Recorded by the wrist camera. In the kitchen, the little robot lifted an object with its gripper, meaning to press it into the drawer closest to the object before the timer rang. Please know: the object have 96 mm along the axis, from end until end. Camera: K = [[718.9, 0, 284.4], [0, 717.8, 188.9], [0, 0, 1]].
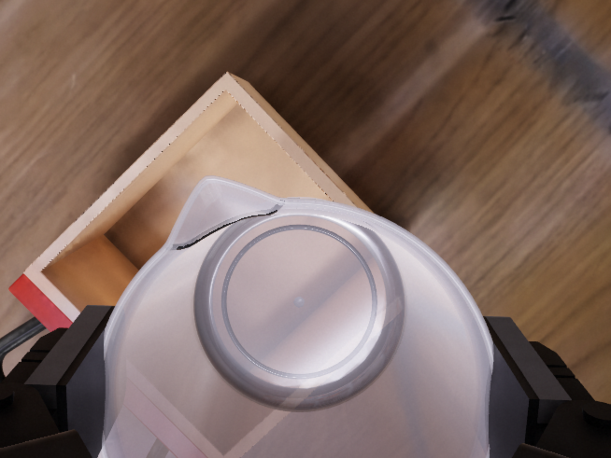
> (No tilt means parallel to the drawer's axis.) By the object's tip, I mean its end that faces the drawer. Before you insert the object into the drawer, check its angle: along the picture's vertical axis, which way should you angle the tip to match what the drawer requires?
Up
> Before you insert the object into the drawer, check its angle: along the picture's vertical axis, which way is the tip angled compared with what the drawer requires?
Down
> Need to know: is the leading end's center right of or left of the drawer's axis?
Right
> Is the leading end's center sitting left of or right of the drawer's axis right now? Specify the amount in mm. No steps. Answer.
30 mm right
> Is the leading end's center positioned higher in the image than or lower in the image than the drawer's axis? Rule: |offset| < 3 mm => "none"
Higher
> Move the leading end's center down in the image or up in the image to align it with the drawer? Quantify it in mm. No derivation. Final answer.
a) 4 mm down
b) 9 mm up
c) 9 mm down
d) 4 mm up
a
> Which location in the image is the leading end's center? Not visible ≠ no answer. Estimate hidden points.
(299, 301)
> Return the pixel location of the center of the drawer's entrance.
(224, 277)
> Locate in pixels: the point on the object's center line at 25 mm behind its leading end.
(298, 318)
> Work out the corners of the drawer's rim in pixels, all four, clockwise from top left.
(39, 271), (225, 88), (413, 283), (223, 456)
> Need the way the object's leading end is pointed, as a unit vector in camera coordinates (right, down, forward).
[0.03, -0.04, 1.00]
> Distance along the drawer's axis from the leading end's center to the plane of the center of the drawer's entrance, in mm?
Can't tell exactly from nearly end-on: about 30 to 59 mm. A side view would help.
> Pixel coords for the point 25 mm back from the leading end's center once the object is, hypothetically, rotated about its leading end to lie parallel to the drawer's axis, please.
(297, 324)
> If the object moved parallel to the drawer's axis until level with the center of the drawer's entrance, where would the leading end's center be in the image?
(301, 268)
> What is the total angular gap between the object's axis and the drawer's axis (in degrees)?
4
